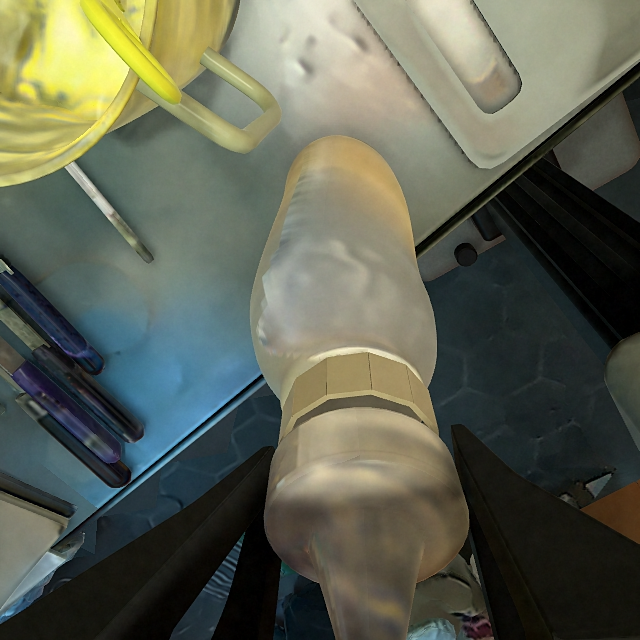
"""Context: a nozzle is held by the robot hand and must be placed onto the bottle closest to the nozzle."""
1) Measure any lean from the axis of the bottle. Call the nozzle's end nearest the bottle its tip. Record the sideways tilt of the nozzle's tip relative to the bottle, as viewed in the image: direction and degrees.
Right, 3°
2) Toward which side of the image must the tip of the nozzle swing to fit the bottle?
Left
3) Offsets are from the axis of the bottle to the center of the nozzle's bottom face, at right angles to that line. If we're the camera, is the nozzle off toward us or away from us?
away from us
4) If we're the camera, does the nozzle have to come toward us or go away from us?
toward us
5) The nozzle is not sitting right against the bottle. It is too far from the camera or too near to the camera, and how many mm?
Too far from the camera, by 4.0 mm.
